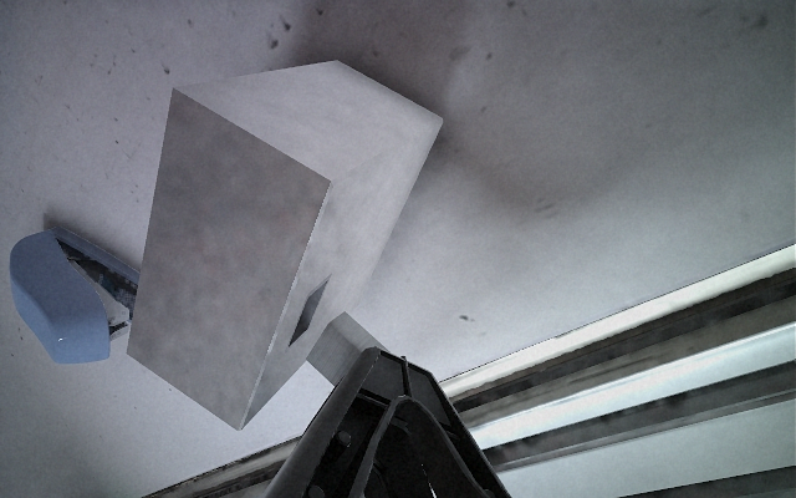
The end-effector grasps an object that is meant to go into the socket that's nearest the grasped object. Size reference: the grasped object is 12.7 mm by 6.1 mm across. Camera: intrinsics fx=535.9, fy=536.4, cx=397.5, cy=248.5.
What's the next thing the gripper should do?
Swing the object's tail end 10 degrees up in the image, pivoting on its leading end. Move the object 2 mm up in the image. Then guide it straight in.
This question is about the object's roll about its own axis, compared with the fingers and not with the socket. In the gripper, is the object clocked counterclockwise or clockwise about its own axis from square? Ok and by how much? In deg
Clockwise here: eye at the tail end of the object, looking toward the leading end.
7 degrees counterclockwise
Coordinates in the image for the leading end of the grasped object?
[324, 335]
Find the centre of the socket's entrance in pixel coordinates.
[307, 314]
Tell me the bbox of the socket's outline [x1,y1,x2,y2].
[287, 279, 328, 348]
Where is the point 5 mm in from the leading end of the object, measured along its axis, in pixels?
[341, 351]
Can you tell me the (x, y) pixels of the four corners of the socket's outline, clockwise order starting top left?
[307, 297], [328, 279], [307, 328], [287, 348]
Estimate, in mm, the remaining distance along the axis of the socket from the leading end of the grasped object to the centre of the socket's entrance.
6 mm
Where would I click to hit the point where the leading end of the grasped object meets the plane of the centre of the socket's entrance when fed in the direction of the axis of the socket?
[302, 321]
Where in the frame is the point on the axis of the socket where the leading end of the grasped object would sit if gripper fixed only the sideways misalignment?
[329, 328]
